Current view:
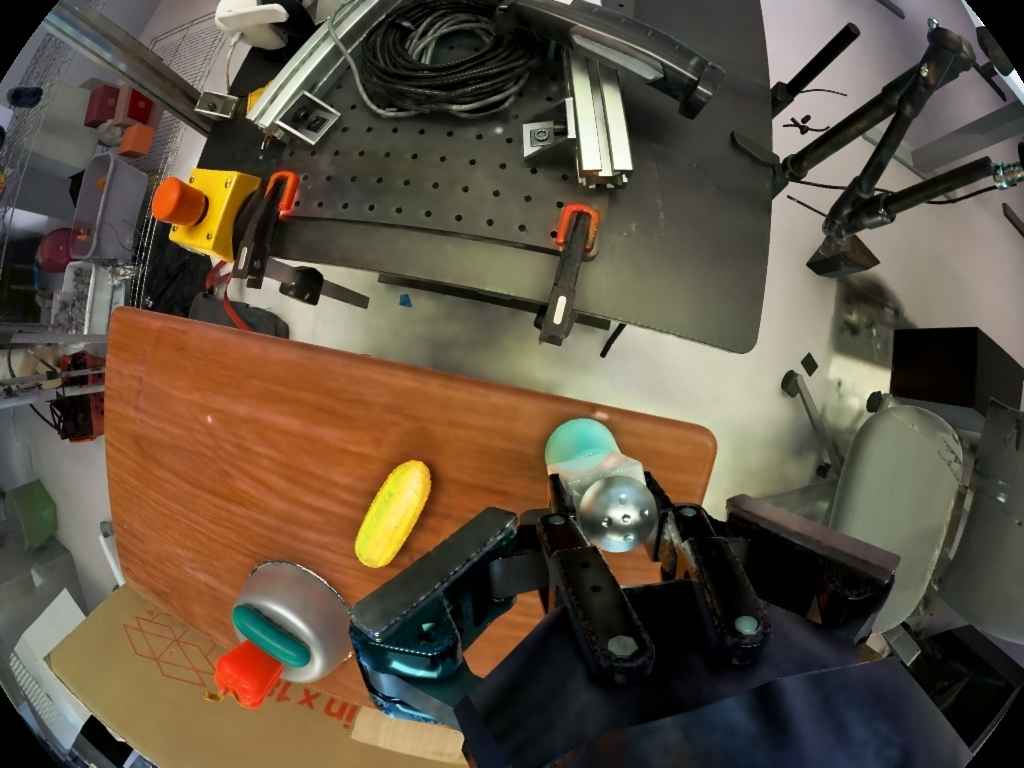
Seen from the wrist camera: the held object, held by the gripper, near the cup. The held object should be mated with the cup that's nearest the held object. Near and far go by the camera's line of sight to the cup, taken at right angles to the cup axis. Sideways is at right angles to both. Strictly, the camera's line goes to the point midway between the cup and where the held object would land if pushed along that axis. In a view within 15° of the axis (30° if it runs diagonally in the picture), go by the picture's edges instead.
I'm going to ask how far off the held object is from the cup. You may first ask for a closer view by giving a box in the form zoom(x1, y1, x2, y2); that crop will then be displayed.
zoom(480, 380, 740, 640)
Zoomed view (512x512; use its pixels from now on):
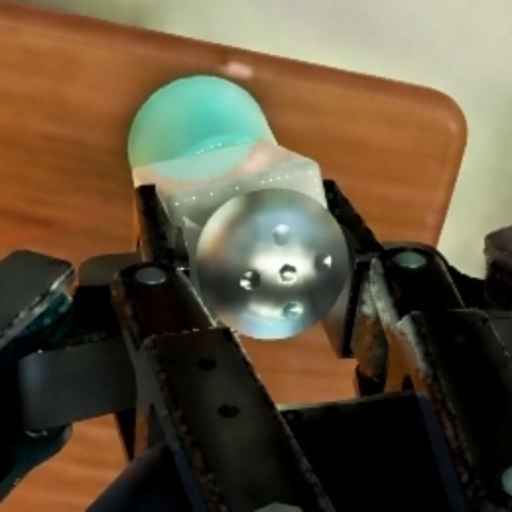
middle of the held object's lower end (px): (212, 220)
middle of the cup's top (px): (231, 205)
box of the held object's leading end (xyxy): [130, 137, 291, 301]
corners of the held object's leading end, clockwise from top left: (130, 167), (265, 137), (291, 269), (157, 301)
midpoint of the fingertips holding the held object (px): (233, 223)
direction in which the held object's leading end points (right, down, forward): [0.03, 0.15, 0.99]
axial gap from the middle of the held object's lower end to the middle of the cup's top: 15.6 mm
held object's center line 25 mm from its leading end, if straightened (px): (228, 256)
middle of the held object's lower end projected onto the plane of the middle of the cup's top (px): (204, 201)

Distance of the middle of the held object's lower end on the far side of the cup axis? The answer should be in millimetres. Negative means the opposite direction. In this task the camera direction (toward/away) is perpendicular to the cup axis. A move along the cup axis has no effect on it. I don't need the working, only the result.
-4.5

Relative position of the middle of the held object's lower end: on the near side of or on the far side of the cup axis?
near side

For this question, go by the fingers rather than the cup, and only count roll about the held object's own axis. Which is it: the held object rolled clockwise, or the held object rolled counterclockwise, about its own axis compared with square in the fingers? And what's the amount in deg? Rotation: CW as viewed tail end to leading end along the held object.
counterclockwise, 11.0°

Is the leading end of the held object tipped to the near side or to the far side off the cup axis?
far side

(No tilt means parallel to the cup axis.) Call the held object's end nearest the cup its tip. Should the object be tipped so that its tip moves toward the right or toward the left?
Its tip should move toward the right.

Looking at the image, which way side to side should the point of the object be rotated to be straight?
Right
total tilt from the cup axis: 12.8°
